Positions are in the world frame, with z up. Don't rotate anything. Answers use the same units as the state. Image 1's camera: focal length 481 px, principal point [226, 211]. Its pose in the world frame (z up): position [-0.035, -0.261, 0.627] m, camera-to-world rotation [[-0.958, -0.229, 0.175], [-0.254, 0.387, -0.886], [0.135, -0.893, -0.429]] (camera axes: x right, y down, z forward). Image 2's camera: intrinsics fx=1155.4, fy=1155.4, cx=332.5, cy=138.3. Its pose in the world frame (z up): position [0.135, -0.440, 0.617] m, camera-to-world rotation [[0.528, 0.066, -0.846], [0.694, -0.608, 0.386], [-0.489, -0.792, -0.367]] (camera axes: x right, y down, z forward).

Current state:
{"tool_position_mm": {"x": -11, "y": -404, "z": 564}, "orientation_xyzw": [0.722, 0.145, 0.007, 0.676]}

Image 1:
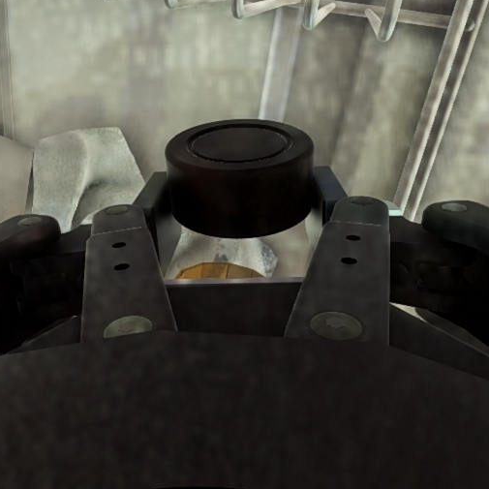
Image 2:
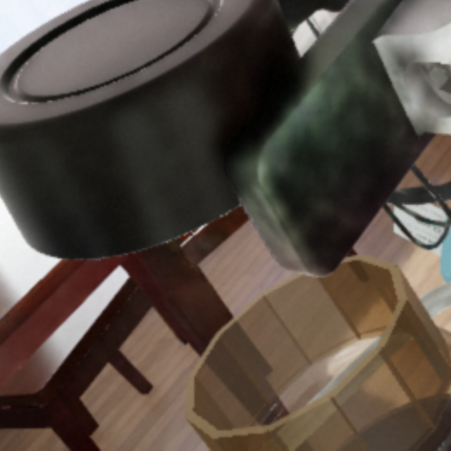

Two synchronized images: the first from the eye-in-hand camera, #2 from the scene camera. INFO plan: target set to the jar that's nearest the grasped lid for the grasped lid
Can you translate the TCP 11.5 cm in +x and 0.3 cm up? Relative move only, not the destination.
{"x": 115, "y": 0, "z": 3}
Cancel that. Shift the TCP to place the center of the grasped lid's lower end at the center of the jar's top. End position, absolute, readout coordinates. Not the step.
{"x": -11, "y": -404, "z": 530}
